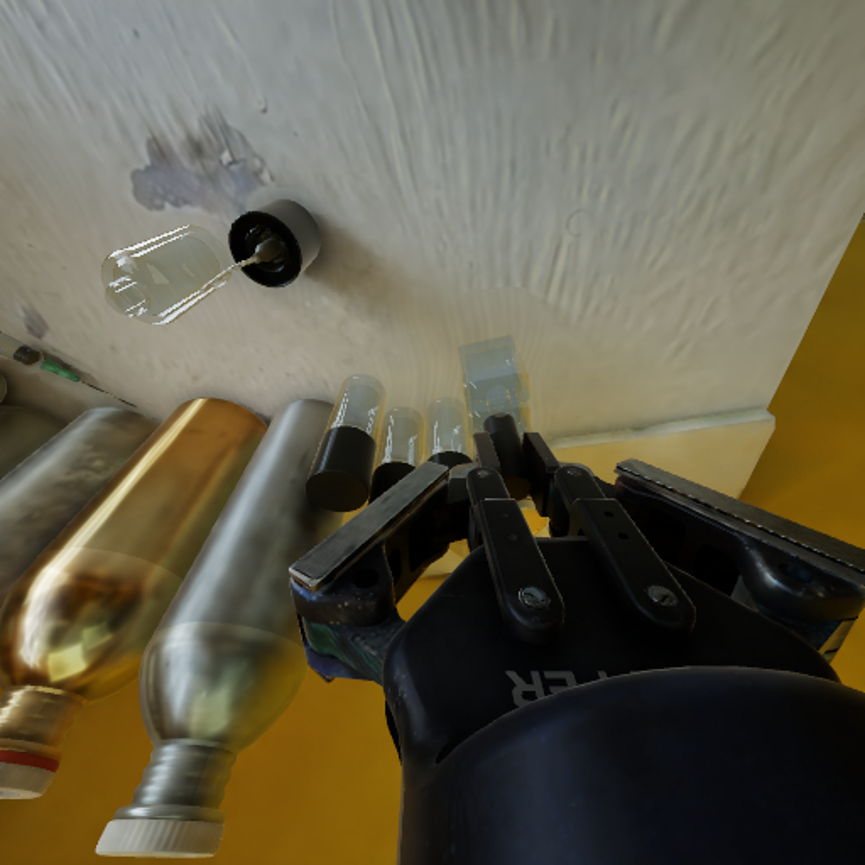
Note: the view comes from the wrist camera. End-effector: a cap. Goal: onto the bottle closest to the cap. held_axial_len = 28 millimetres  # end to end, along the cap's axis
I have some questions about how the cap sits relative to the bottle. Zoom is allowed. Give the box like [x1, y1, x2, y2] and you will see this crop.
[410, 360, 580, 530]
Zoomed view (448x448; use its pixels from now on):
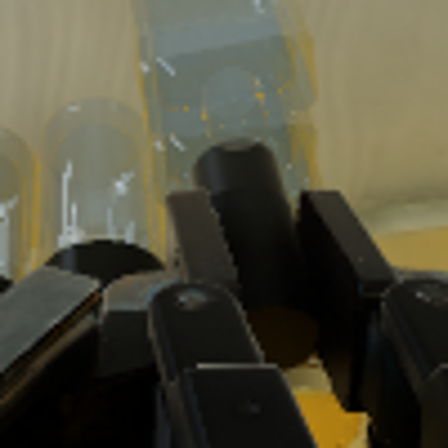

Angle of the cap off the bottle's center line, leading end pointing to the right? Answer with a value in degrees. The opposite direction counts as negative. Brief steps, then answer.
Leading end at (241, 224)
20 mm back along its center line: (257, 308)
If it were straight, that would be at (258, 302)
The difference has a component of 1.8 px to the left
At about 6.03 px/mm, that's 1.8 / 6.03 = 0.3 mm
Its rear end leans asin(0.3 / 20) = 1° that way, so its leading end points to the right
=> 1

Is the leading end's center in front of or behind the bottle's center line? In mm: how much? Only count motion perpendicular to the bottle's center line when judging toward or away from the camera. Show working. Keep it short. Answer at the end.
Leading end at (241, 224), bottle at (237, 125)
Gap along the axis ≈ 21.8 mm
Pushed straight on, it lands at (225, 153)
Its miss has a component of 24.3 px away from the viewer
Scale that way ≈ 3.95 px/mm
Offset = 24.3 / 3.95 = 6.2 mm
=> 6.2 mm behind

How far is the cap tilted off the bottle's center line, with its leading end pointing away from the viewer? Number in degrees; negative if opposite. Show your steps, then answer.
If it were straight, the cap would be seen about 43° from end-on
It's seen about 47° from end-on
Its rear end leans 47 - 43 = 4° away from the viewer, so its leading end points toward the viewer
=> -4

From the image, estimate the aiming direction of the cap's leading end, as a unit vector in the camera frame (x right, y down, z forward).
[-0.01, -0.69, 0.72]

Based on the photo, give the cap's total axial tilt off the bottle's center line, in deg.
4
